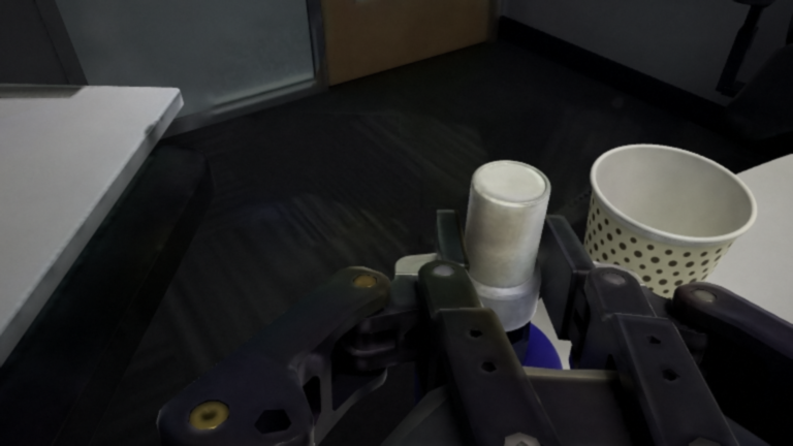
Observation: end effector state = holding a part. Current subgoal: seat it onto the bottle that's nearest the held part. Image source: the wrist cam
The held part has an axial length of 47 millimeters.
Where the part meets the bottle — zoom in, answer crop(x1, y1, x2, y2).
crop(370, 100, 630, 360)
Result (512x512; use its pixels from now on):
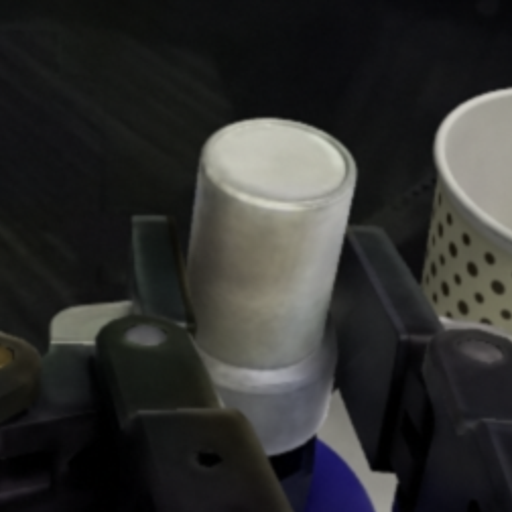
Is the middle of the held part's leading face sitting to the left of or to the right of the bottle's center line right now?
left
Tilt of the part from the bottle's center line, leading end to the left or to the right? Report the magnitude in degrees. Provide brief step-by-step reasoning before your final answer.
Leading end at (239, 389)
30 mm back along its center line: (263, 252)
If it were straight, that would be at (260, 251)
The difference has a component of 3.3 px to the right
At about 6.87 px/mm, that's 3.3 / 6.87 = 0.5 mm
Its tail end leans asin(0.5 / 30) = 1° that way, so its leading end points to the left
Answer: 1° left
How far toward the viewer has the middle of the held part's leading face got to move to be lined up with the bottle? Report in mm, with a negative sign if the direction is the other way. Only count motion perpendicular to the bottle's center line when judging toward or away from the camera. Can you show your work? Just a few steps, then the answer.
Leading end at (239, 389), bottle at (247, 438)
Gap along the axis ≈ 3.2 mm
Pushed straight on, it lands at (237, 402)
Its miss has a component of 33.3 px away from the viewer
Scale that way ≈ 4.55 px/mm
Offset = 33.3 / 4.55 = 7.3 mm
Answer: +7.3
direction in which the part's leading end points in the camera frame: [-0.01, 0.77, 0.64]
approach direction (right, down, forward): [0.01, 0.77, 0.64]
